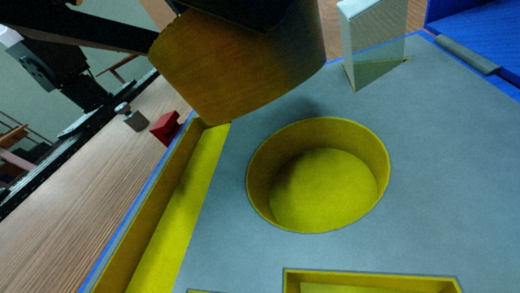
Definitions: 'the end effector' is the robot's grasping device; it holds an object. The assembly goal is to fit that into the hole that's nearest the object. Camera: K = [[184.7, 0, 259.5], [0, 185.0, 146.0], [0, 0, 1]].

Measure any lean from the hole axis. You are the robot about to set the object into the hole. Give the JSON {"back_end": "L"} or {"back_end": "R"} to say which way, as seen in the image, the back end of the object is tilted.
{"back_end": "L"}
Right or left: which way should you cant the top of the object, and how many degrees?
Right, 2.2 degrees
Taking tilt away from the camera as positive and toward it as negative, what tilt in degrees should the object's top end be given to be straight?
-16.3°
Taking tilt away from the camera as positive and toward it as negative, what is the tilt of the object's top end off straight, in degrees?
+16.3°
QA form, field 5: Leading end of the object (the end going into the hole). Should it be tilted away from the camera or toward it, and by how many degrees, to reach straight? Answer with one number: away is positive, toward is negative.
16.3°
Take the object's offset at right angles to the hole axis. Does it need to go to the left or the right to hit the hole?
right
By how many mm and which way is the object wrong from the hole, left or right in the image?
5 mm left
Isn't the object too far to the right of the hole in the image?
No
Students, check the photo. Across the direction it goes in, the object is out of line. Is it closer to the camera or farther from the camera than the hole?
Farther
